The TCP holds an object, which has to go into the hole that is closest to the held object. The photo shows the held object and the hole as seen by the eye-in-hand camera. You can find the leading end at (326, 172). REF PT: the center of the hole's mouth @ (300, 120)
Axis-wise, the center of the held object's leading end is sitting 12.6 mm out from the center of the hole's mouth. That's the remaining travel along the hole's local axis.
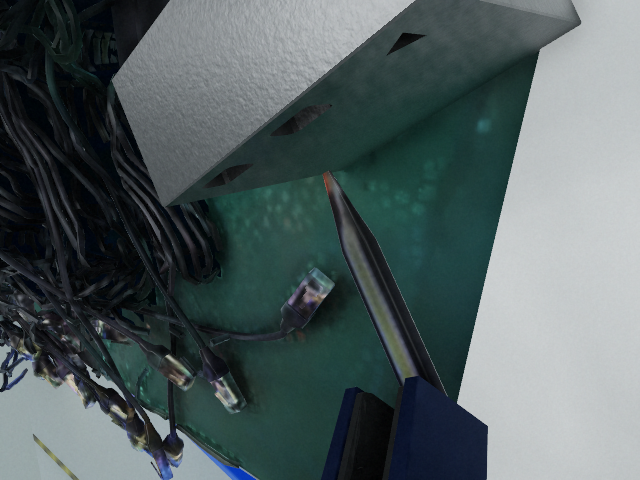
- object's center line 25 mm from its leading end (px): (366, 262)
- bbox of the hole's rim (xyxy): [266, 103, 336, 137]
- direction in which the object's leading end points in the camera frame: [-0.40, -0.91, 0.04]
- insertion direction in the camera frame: [-0.39, -0.92, 0.06]
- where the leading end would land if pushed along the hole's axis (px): (306, 126)
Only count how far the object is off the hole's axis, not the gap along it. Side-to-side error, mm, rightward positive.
0.8 mm
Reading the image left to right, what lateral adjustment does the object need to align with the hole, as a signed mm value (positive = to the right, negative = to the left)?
-0.8 mm
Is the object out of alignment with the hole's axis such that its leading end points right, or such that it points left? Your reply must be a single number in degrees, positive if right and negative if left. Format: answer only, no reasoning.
-1
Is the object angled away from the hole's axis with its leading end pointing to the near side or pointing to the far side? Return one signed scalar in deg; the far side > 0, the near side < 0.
-1
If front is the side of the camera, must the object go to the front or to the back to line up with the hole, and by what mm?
To the front, 7.4 mm.
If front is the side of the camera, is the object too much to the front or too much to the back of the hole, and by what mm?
Too much to the back, 7.4 mm.
